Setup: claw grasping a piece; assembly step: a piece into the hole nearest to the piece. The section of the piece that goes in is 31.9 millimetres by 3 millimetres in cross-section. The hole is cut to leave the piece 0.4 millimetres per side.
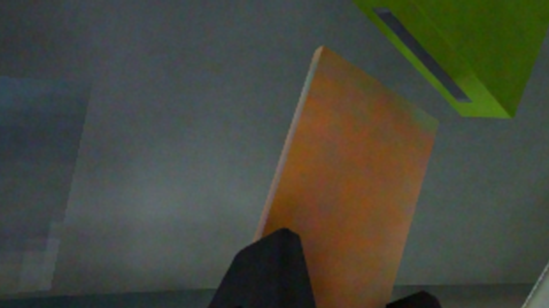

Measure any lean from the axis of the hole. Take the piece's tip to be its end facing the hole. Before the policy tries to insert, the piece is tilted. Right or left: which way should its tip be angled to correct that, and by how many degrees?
Right, 5 degrees
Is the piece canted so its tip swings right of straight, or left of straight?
Left
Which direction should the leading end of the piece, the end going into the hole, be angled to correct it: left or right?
right
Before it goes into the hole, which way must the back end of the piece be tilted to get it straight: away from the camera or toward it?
The back end must be tilted 6° away from the camera.
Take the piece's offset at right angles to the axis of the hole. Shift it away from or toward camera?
Away
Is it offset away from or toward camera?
Toward
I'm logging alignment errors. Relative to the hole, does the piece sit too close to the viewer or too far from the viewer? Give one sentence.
It sits too close to the viewer.
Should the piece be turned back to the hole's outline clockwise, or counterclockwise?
clockwise
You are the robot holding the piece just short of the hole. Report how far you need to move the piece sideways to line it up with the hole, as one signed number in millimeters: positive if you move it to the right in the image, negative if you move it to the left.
+7 mm
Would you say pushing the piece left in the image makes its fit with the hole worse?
Yes
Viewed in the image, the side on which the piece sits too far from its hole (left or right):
Left
